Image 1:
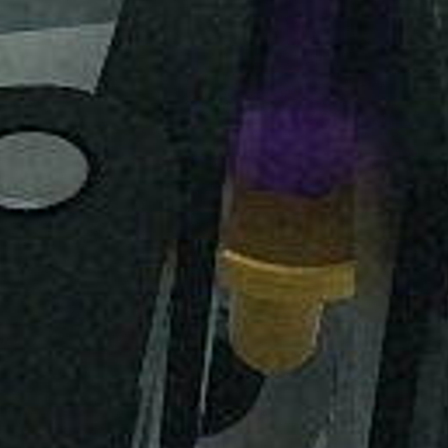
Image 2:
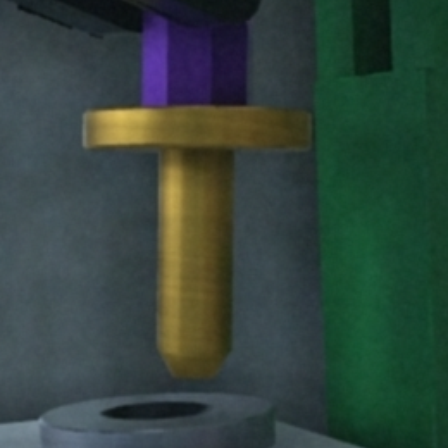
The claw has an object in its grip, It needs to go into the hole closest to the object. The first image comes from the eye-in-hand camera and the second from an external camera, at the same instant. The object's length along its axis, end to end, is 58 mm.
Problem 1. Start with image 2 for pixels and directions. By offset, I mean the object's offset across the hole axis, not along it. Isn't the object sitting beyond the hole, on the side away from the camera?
No
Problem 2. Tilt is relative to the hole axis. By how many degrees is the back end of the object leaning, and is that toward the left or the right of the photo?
4°, toward the right.
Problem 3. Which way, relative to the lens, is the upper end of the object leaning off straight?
Away from the lens
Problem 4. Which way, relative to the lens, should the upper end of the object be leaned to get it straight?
Toward the lens
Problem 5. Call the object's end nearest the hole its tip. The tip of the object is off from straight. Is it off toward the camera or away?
toward
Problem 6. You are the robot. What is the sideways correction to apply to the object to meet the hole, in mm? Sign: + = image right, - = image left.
-4.3 mm
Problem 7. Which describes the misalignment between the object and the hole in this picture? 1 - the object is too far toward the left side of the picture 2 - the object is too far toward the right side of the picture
2
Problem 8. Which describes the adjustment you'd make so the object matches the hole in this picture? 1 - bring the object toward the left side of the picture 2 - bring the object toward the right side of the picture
1
